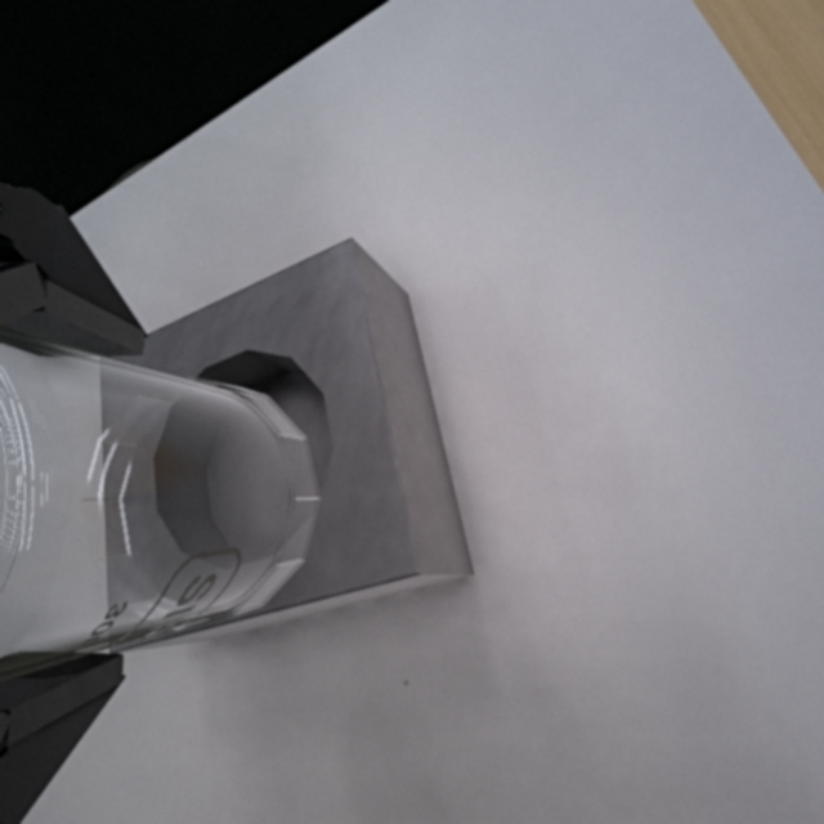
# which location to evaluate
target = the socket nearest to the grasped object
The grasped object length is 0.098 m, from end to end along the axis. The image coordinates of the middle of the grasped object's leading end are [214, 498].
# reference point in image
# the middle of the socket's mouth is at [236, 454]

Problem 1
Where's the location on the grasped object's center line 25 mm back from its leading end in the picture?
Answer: [163, 499]
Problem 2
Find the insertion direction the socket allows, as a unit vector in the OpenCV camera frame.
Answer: [0.40, 0.24, 0.89]
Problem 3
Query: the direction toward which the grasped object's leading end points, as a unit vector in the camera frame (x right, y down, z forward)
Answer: [0.29, 0.13, 0.95]
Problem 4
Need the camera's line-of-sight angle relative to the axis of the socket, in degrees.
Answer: 41
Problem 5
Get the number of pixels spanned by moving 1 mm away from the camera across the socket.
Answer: 2.2
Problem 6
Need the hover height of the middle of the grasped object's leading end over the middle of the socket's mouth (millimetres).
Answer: 8.4
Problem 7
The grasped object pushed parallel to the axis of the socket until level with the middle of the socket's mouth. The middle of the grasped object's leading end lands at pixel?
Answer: [231, 501]
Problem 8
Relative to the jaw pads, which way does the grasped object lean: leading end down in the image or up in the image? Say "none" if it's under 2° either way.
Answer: none
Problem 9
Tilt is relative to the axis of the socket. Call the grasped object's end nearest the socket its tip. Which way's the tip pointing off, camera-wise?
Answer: Away from the camera.
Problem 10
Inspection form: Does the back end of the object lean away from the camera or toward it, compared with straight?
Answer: The back end leans 8° toward the camera.
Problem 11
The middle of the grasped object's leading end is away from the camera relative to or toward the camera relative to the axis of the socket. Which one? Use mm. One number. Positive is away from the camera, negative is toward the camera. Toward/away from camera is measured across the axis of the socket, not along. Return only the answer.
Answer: -3.0
